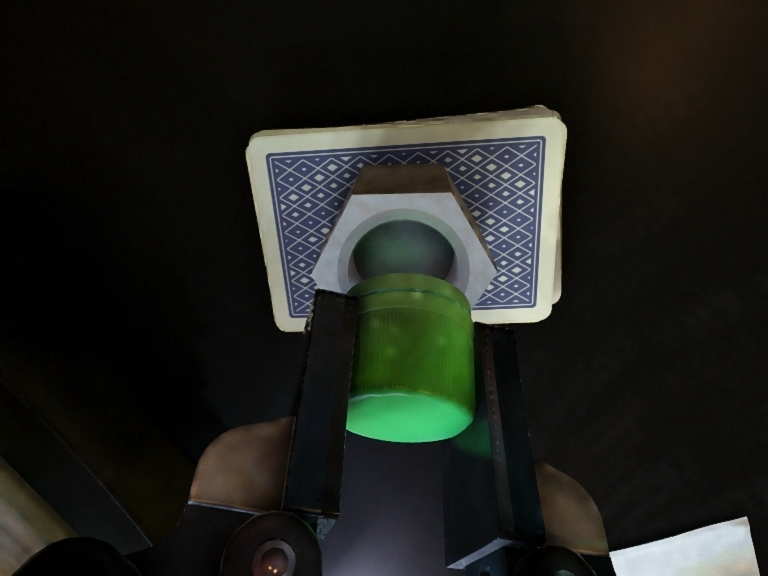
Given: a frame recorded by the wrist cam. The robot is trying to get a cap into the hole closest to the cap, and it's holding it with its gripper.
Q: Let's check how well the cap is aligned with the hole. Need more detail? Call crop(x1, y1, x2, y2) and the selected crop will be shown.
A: crop(280, 150, 630, 500)
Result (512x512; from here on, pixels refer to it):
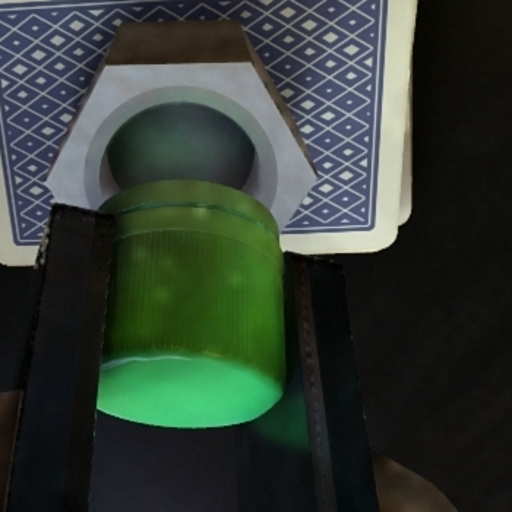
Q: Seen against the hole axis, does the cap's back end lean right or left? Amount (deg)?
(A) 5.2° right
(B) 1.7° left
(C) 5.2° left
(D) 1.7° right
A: B
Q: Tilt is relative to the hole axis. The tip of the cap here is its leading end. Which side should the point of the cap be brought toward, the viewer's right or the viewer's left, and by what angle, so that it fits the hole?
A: The viewer's left, 1.7°
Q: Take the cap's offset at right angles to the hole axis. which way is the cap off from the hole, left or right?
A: right
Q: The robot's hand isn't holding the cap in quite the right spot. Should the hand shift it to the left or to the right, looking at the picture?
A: It should shift it to the left.
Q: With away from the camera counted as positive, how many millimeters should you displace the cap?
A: 2.1 mm
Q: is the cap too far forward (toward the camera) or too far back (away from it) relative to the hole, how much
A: too far forward, 2.1 mm
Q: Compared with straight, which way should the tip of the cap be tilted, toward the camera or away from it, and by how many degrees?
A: Away from the camera, 32.2°
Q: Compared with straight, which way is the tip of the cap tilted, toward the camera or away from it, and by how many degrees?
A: Toward the camera, 32.2°
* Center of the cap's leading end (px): (184, 233)
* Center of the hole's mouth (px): (180, 180)
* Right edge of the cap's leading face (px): (278, 236)
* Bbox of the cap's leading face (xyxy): [91, 178, 279, 278]
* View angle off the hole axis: 21.9°
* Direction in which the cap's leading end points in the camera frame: [0.06, -0.83, 0.56]
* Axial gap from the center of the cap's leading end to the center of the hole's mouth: 24.2 mm
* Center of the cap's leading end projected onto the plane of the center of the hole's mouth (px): (184, 168)
